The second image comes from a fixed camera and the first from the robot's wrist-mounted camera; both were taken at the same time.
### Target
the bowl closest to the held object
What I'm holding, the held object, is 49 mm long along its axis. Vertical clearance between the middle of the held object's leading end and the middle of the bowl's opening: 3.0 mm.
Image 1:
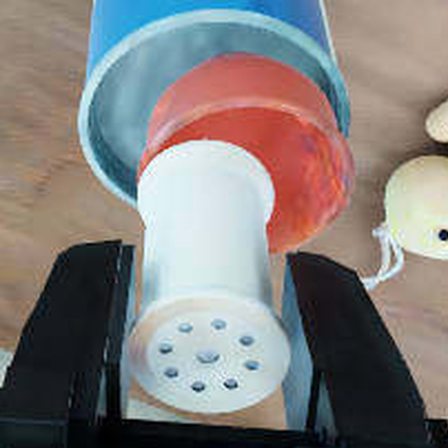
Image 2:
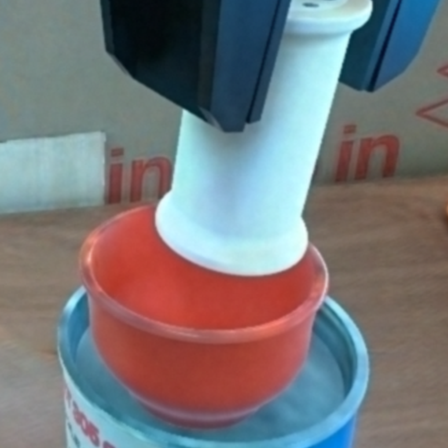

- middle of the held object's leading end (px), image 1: x=204, y=196
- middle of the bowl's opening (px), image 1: x=244, y=185
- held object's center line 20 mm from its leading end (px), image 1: x=205, y=254
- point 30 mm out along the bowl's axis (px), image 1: x=253, y=288
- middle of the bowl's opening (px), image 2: x=199, y=258
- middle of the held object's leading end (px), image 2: x=229, y=229
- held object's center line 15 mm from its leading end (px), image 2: x=242, y=164
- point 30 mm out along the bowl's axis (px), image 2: x=205, y=115
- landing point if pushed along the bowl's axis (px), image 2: x=228, y=241
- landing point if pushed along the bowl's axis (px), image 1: x=204, y=186

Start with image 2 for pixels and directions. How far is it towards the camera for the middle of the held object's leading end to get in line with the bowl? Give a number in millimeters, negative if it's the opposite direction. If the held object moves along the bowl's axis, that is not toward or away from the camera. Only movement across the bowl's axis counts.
7

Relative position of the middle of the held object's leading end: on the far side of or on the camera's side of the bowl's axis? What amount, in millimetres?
far side, 7 mm

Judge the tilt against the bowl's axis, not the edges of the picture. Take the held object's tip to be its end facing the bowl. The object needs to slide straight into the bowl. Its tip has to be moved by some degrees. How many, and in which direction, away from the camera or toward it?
3.6 degrees, toward the camera.

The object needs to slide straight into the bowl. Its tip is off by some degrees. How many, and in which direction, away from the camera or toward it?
3.6 degrees, away from the camera.

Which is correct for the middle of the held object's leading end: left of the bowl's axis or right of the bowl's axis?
right

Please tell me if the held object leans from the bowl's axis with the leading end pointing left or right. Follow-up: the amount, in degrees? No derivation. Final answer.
left, 6.2 degrees
